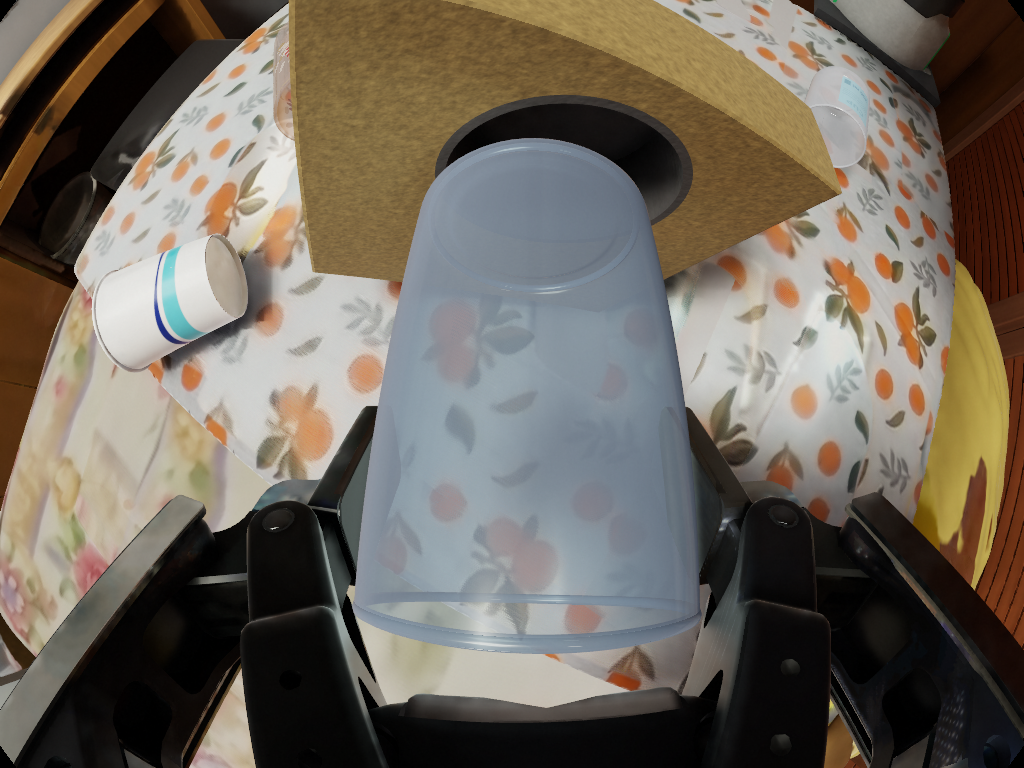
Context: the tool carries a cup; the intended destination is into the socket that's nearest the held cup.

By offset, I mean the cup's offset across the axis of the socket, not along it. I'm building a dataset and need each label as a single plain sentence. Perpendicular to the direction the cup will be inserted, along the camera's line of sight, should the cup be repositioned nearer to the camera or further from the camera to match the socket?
It should be repositioned nearer to the camera.
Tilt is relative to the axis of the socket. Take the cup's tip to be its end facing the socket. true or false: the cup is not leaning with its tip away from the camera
false
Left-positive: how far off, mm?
8.6 mm
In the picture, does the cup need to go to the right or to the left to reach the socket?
It needs to go to the right.
